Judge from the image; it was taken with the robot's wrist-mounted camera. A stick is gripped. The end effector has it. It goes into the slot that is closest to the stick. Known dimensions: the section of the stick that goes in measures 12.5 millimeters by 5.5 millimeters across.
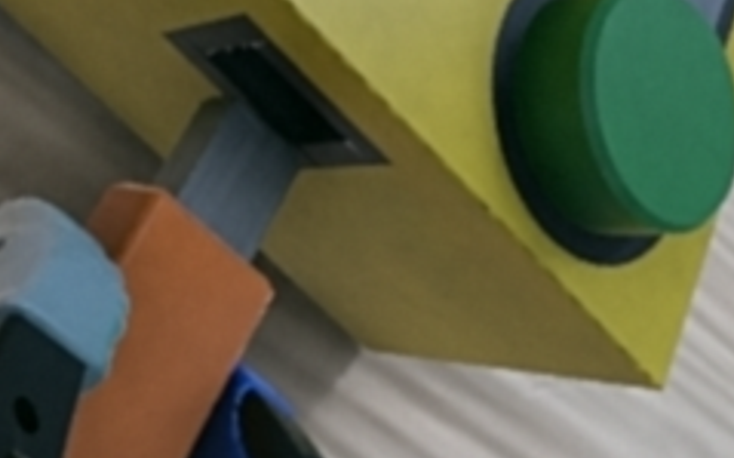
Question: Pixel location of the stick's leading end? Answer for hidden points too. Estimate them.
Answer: [256, 124]

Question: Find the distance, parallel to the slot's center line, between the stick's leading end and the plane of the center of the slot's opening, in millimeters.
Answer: 0.9 mm

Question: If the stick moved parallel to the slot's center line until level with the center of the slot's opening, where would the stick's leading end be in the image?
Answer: [260, 118]

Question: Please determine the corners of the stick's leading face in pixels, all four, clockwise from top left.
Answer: [206, 90], [237, 91], [307, 159], [275, 155]

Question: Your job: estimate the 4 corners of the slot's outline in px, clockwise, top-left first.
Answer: [207, 56], [252, 47], [342, 138], [294, 142]

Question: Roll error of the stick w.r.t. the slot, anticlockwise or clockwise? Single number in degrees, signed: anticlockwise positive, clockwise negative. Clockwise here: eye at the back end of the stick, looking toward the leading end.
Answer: -4

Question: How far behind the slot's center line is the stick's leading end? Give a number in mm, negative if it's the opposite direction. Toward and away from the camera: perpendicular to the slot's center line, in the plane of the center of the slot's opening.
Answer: 6.2

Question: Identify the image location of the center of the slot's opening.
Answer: [274, 96]

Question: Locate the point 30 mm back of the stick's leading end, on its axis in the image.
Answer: [120, 365]

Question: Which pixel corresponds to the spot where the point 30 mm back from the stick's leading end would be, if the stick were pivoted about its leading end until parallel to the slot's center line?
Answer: [122, 360]

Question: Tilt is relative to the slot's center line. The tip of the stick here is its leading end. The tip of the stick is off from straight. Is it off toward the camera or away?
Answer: toward

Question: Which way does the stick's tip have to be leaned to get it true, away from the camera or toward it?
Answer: Away
